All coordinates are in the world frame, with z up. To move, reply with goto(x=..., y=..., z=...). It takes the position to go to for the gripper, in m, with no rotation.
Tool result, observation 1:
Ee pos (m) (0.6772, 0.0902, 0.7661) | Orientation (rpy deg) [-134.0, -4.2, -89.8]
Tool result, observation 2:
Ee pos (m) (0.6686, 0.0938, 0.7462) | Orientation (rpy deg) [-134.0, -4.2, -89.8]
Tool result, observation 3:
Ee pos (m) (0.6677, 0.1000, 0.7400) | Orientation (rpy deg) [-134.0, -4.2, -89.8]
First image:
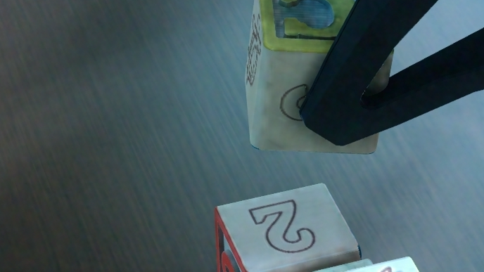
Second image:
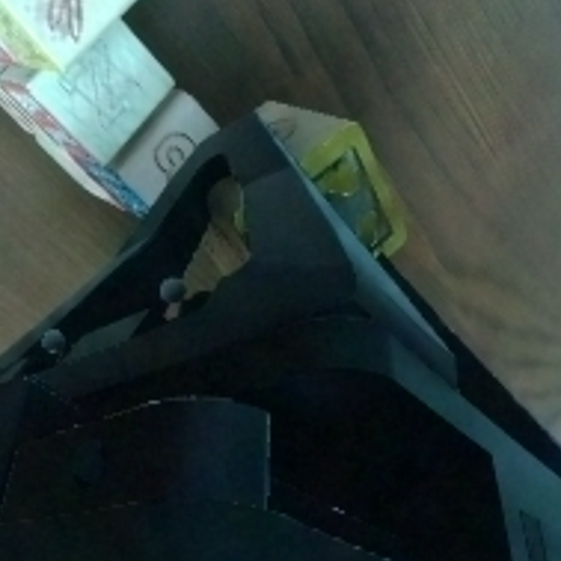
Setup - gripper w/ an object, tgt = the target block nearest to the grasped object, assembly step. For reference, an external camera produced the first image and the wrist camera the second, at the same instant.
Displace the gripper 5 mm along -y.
goto(x=0.6677, y=0.0950, z=0.7400)

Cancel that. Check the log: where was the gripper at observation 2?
(0.6686, 0.0938, 0.7462)

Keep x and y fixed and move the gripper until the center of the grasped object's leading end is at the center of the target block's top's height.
goto(x=0.6677, y=0.1000, z=0.6996)
